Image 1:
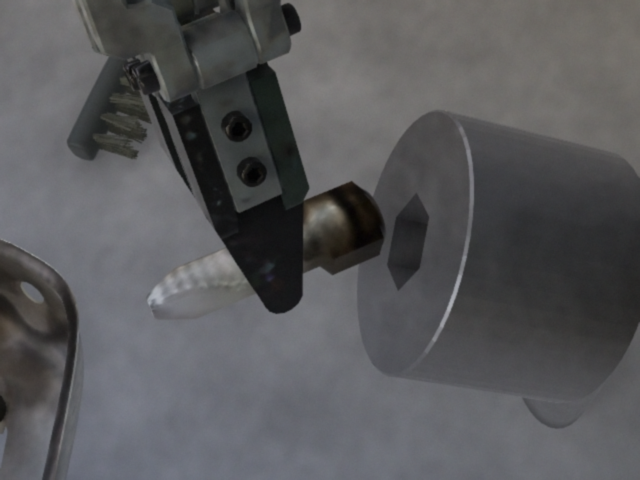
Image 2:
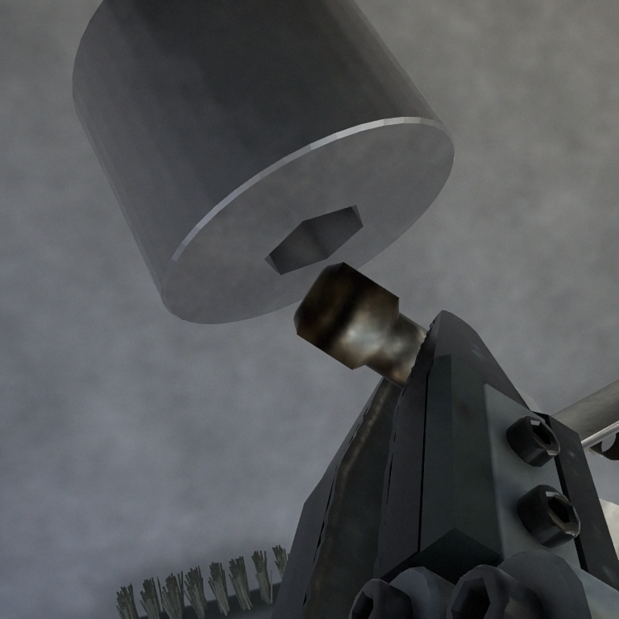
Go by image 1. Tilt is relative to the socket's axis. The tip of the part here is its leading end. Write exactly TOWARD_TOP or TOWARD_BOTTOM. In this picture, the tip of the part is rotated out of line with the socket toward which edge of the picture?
TOWARD_TOP
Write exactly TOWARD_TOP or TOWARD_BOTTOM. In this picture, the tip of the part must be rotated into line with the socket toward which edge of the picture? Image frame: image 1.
TOWARD_BOTTOM
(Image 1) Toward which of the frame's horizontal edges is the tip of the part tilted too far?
Toward the top edge
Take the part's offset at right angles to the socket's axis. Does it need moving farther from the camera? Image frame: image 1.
No.
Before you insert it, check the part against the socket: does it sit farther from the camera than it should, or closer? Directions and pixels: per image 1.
Farther
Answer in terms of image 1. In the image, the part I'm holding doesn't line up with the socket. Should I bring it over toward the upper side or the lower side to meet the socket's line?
lower
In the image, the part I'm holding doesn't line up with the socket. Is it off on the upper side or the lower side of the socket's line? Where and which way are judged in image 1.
upper
